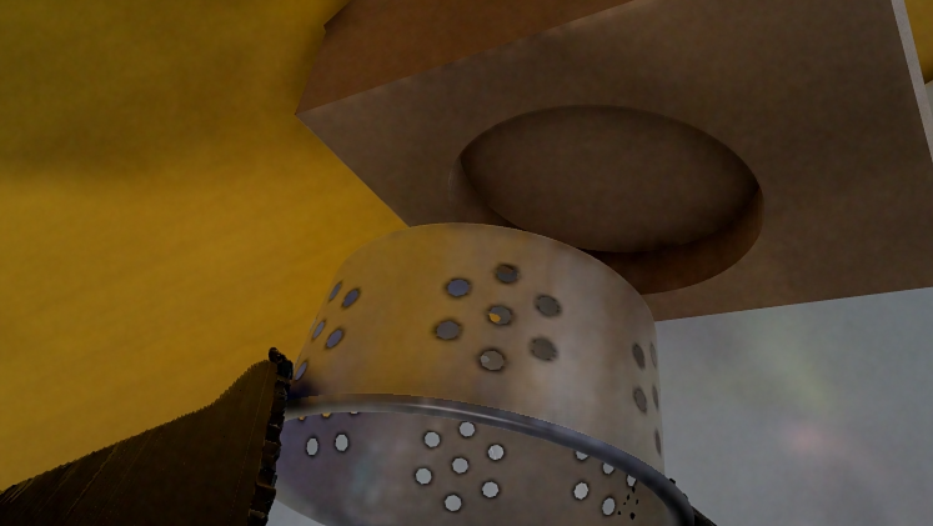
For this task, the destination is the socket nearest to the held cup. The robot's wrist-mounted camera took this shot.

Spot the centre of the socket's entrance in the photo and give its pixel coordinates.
(600, 213)
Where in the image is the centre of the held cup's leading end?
(492, 315)
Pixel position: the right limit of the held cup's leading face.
(652, 339)
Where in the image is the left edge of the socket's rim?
(447, 191)
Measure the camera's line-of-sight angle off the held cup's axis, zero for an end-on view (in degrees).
60
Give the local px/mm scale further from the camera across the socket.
2.8
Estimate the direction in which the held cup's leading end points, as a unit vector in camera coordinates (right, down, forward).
[0.17, -0.82, 0.54]
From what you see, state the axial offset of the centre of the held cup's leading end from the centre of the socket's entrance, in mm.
33.5
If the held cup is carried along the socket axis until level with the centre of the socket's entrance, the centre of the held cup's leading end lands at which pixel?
(519, 174)
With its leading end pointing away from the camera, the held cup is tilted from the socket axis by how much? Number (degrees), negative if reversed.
2
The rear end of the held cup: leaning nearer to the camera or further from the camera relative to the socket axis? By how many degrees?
2° nearer
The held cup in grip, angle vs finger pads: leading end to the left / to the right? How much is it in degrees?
0°
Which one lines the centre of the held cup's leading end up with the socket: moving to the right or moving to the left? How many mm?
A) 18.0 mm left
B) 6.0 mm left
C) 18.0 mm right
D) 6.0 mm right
C
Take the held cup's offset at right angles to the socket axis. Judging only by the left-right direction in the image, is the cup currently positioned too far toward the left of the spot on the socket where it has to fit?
Yes
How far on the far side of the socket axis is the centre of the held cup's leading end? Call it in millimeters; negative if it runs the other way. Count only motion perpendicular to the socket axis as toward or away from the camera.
-9.4
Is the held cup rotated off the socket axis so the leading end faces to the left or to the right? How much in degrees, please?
0°
